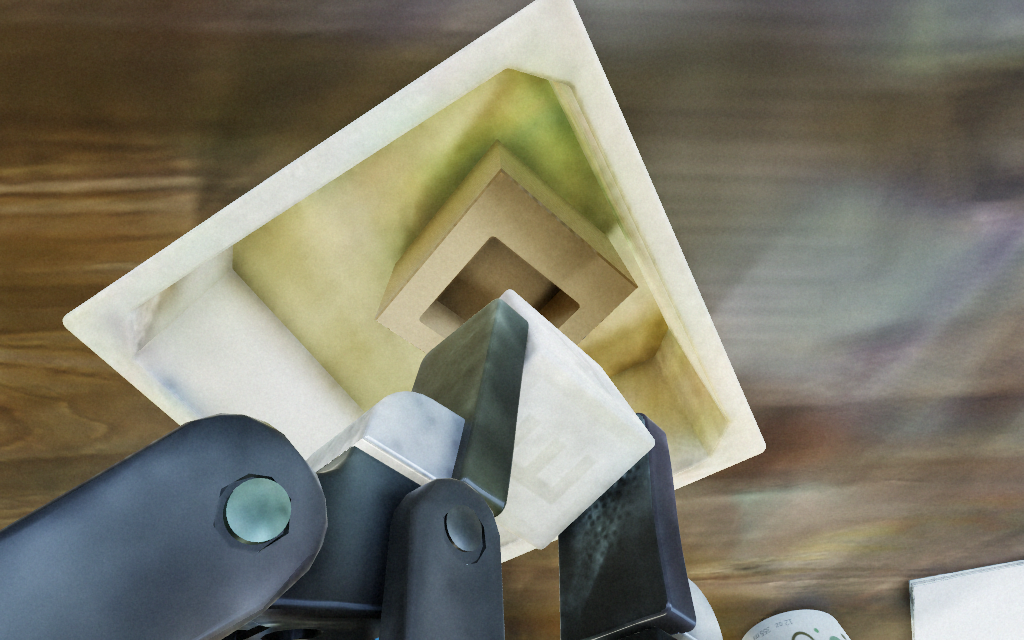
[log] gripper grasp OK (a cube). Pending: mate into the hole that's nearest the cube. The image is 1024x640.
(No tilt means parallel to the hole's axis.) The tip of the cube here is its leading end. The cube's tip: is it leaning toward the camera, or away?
away

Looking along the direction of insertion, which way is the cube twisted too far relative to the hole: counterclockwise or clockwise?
clockwise

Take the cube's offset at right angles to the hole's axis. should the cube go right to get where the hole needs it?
no

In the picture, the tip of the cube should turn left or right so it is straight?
right

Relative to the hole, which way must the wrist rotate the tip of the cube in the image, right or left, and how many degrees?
Right, 8 degrees

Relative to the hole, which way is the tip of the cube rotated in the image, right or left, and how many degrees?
Left, 8 degrees
